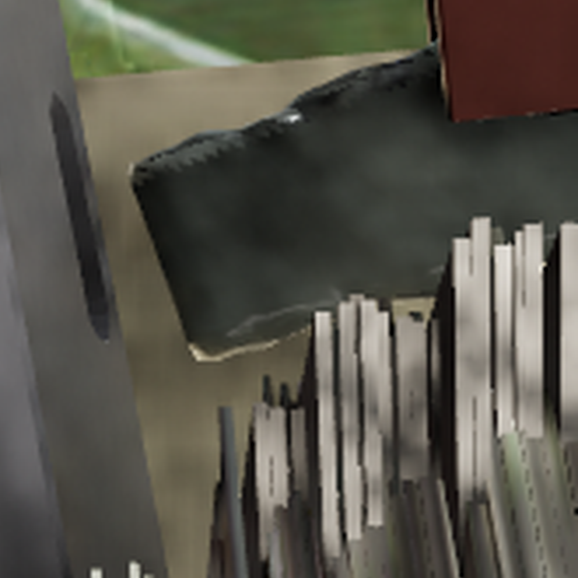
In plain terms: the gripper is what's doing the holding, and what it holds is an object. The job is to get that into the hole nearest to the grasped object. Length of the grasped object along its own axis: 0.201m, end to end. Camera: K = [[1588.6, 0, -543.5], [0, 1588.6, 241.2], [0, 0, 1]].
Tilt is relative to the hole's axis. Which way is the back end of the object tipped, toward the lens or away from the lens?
Away from the lens
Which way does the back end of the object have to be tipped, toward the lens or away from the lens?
Toward the lens
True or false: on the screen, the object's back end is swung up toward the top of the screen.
True
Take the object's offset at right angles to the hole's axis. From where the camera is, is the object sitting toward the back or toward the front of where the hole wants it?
back
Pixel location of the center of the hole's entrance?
(80, 216)
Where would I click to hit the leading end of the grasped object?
(157, 264)
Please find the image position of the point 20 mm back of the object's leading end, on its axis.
(371, 195)
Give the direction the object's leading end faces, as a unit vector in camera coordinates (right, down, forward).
[-0.82, 0.34, 0.47]
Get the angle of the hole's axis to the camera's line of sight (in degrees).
78
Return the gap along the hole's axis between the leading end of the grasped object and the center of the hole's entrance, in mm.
3
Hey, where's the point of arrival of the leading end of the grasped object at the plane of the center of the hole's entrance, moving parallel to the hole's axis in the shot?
(124, 269)
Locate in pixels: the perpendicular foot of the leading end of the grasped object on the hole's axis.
(115, 210)
